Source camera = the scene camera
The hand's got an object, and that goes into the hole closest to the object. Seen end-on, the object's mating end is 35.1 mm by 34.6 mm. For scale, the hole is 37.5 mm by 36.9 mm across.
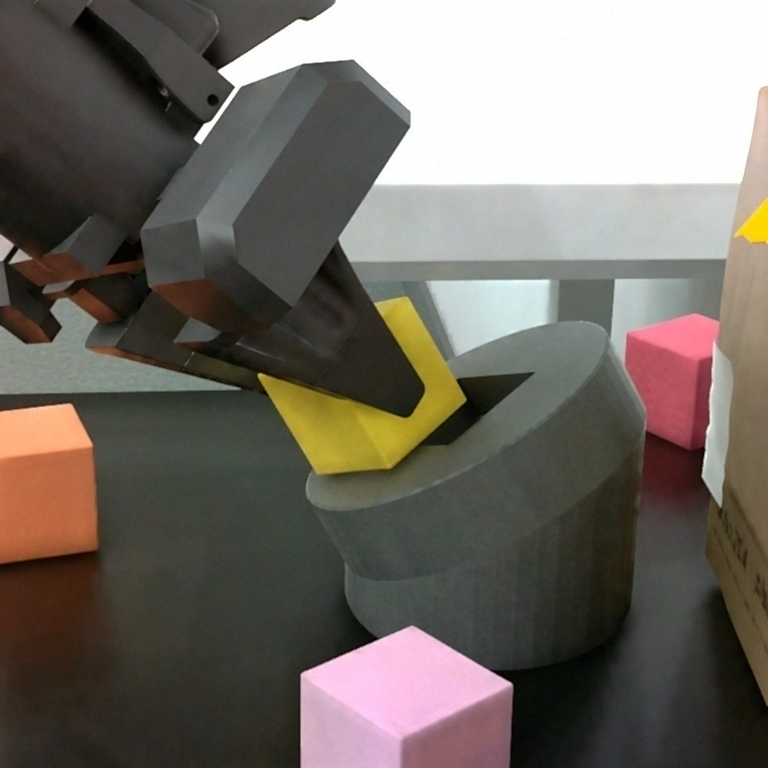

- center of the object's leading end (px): [392, 439]
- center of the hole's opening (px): [453, 409]
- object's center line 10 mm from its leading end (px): [375, 410]
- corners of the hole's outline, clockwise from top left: [373, 447], [458, 377], [536, 371], [449, 445]
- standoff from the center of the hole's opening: 0.1 cm
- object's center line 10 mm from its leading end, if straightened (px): [375, 410]
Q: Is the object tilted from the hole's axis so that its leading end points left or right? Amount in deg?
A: right, 1°
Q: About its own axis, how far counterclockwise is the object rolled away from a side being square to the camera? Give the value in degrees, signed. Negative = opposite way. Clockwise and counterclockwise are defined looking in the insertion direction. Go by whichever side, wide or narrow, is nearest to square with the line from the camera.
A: 34
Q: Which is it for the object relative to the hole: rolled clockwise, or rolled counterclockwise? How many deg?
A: counterclockwise, 5°
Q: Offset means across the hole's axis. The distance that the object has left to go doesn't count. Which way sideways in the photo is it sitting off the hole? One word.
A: left
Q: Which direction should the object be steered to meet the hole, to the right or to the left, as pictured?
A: It should be steered to the right.
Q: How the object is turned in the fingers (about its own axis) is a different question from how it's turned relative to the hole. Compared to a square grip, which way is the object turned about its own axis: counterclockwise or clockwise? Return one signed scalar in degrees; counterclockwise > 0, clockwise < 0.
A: 10
